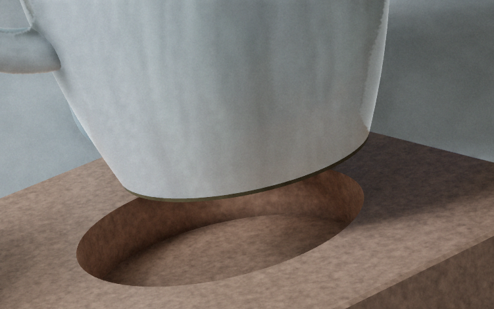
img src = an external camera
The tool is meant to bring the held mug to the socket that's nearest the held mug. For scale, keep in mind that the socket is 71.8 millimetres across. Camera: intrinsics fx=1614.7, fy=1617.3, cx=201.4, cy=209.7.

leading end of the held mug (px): [244, 155]
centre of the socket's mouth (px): [219, 221]
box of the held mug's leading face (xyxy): [120, 112, 370, 204]
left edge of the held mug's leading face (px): [120, 182]
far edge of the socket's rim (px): [210, 173]
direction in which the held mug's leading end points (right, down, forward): [0.21, 0.92, 0.33]
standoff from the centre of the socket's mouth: 1.5 cm
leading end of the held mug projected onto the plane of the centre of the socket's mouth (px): [257, 211]
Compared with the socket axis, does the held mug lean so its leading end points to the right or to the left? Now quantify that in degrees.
0°
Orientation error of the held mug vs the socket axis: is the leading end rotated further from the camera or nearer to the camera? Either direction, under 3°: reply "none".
none
